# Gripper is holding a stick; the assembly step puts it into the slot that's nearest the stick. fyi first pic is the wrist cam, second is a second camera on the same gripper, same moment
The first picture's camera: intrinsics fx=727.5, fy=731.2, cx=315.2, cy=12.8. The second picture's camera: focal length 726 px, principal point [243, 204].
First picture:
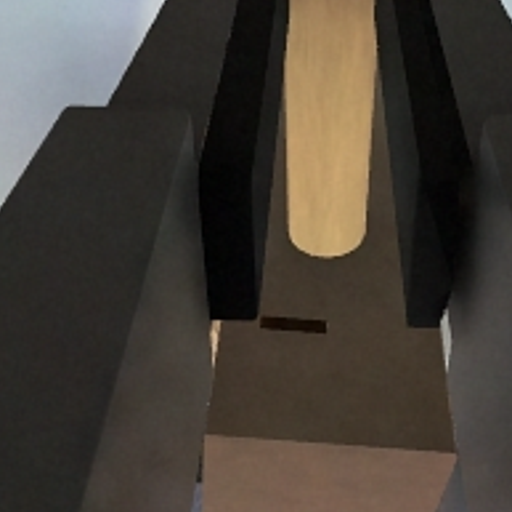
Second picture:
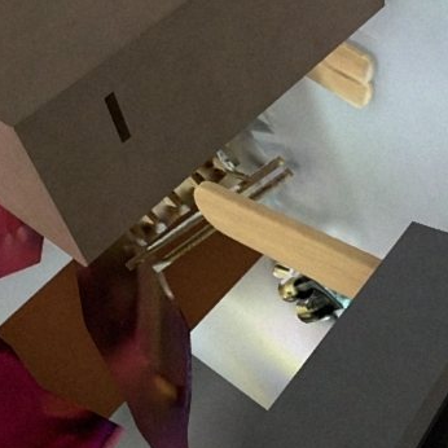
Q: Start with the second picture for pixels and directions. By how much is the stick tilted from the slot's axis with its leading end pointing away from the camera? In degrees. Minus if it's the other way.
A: 4
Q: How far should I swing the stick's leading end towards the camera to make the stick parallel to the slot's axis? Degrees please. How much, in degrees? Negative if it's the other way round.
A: 4
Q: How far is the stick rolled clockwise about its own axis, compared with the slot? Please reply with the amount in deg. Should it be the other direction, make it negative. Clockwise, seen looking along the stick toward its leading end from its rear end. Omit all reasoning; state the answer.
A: 0
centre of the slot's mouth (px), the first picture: [293, 324]
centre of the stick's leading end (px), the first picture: [326, 253]
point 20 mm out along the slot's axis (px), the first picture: [303, 249]
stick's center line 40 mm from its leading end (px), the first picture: [330, 27]
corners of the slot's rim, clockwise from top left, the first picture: [261, 315], [327, 320], [326, 333], [259, 328]
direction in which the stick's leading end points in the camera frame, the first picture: [-0.01, 0.83, 0.56]
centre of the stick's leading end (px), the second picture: [198, 199]
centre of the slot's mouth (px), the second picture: [117, 118]
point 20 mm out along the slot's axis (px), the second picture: [189, 155]
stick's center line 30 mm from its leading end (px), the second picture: [337, 266]
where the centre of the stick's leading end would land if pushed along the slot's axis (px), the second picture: [103, 145]
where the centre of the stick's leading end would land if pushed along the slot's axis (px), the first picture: [310, 354]
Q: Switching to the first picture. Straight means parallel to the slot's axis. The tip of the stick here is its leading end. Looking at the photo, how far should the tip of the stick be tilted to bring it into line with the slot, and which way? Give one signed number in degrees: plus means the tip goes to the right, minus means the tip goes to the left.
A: -5°
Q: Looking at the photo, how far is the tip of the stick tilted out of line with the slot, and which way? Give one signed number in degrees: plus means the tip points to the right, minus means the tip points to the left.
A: 5°
